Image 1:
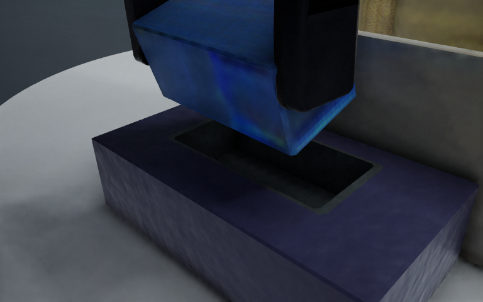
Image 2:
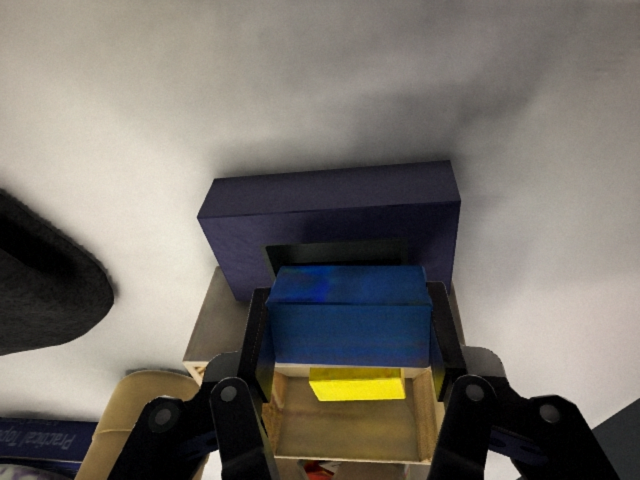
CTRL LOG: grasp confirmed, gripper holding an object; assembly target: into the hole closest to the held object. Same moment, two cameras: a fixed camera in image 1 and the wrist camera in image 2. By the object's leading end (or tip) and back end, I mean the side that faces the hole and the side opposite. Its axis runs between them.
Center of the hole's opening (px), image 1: (267, 150)
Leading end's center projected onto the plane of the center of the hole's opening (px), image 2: (352, 266)

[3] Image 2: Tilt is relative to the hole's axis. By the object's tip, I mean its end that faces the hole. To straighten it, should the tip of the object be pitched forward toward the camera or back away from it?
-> The tip should be pitched forward toward the camera.

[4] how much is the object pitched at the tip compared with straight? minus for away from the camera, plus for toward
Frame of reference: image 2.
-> -18°

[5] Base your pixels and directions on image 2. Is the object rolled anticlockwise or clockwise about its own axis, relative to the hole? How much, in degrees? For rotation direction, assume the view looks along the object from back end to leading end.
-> Clockwise, 2 degrees

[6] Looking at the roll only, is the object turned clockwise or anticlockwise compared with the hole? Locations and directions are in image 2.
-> Clockwise
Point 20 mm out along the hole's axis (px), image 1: (267, 91)
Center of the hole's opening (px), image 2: (335, 265)
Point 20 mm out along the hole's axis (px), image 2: (333, 300)

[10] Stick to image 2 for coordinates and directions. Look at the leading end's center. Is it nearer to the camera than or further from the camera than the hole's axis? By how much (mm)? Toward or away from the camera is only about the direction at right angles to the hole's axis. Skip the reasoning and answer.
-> 0.0 mm
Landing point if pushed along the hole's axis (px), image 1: (251, 141)
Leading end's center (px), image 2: (352, 294)
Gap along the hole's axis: 16.1 mm
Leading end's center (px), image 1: (250, 96)

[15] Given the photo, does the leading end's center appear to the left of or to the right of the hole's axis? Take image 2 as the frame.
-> Right
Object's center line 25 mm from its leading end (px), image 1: (229, 24)
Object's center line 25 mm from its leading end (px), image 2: (348, 331)
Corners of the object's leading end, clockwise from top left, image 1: (161, 96), (221, 53), (359, 96), (293, 159)

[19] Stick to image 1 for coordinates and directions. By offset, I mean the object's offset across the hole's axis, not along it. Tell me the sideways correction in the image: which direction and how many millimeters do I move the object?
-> Right, 5.0 mm
